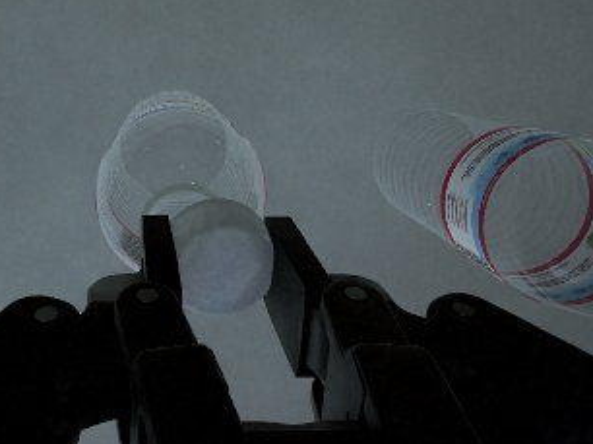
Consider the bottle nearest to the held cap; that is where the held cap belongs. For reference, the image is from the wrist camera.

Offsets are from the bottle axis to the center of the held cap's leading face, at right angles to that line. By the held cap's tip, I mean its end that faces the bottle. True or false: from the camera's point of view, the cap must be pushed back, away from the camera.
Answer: True

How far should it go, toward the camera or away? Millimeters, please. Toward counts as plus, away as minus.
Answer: -1 mm

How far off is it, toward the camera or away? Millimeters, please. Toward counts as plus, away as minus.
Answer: +1 mm

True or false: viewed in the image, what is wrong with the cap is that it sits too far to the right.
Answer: True

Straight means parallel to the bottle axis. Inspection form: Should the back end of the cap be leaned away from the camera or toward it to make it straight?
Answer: The back end should be leaned 12° toward the camera.

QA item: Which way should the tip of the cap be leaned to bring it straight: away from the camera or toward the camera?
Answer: The tip should be leaned 12° away from the camera.
